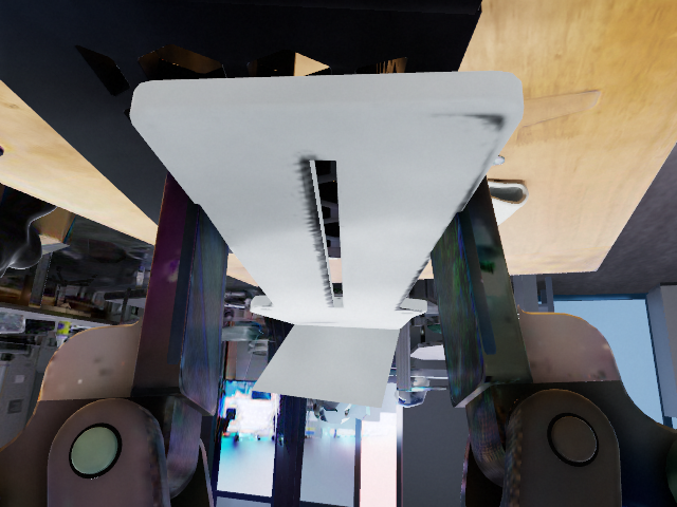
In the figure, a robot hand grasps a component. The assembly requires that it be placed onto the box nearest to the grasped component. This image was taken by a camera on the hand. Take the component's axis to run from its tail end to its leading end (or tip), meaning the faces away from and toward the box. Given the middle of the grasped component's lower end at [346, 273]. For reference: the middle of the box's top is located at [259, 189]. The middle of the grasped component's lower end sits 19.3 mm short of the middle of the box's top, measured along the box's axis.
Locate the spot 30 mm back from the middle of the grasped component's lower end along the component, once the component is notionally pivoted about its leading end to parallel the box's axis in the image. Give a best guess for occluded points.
[342, 386]

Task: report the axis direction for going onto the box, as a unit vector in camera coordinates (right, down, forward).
[0.04, -0.96, 0.28]

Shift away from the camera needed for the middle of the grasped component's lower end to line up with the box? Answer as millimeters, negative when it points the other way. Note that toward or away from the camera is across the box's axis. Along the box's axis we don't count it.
-9.3

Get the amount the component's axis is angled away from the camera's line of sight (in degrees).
76°

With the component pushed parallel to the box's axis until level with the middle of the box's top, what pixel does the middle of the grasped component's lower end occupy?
[348, 208]

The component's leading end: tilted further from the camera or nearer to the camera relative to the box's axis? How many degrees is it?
0°

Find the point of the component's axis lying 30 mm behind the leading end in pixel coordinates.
[343, 386]
